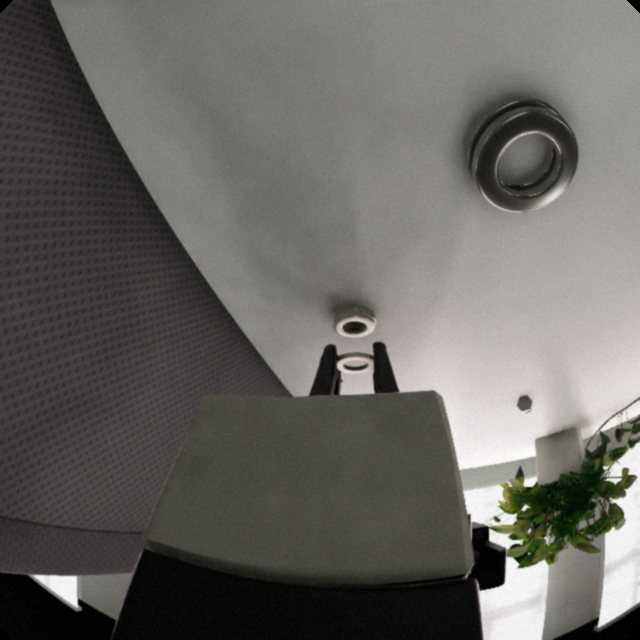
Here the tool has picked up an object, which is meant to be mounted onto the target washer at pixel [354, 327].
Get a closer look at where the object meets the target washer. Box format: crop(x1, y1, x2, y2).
crop(280, 290, 380, 390)
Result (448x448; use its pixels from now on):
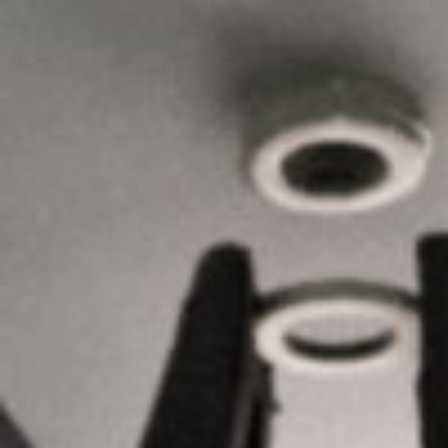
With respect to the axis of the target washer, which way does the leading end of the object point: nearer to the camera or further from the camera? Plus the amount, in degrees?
Further, 1°
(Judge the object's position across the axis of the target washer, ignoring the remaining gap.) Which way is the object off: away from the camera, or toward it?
away
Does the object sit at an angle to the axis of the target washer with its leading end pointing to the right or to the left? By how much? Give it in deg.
0°
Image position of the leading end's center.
x=337, y=321
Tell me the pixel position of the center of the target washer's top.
x=333, y=170
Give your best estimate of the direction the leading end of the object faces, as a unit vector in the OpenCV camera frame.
[0.04, -0.85, 0.53]
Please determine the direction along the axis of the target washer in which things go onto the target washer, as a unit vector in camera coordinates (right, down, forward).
[0.03, -0.85, 0.53]
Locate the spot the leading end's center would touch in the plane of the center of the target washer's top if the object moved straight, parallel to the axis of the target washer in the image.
x=333, y=190
